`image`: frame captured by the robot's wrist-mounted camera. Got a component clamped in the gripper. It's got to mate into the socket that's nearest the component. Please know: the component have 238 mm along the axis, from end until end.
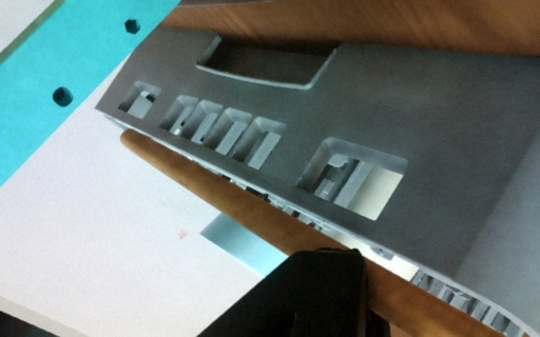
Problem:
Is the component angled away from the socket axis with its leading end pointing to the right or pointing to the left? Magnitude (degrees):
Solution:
right, 0.7°

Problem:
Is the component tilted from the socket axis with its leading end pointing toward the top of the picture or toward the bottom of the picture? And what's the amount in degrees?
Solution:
up, 1.1°

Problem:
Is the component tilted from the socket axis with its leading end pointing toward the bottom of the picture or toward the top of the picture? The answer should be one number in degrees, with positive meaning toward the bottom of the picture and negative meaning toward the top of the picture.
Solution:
-1.1

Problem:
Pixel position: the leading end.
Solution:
[129, 138]

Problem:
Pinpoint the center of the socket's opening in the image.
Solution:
[62, 97]

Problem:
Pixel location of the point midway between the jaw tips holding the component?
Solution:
[335, 278]

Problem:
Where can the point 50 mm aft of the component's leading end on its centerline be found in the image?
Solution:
[186, 172]

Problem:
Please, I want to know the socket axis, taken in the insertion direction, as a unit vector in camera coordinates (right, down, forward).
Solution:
[-0.52, -0.21, 0.82]

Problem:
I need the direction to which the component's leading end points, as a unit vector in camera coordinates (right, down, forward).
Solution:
[-0.51, -0.23, 0.83]

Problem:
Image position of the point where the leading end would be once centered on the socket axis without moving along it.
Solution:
[144, 136]

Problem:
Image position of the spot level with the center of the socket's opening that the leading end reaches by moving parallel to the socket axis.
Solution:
[52, 97]

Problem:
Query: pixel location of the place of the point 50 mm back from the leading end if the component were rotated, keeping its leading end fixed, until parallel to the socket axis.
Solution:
[187, 169]
